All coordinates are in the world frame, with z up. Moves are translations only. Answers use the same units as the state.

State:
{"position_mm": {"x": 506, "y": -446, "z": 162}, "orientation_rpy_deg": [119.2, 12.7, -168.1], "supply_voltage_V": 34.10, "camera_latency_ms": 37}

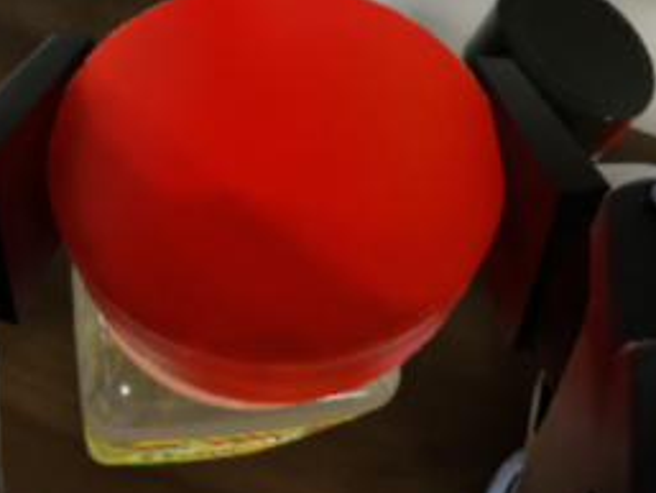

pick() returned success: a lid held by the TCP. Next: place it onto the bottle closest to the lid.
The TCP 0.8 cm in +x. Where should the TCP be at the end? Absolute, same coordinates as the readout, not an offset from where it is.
{"x": 514, "y": -446, "z": 162}
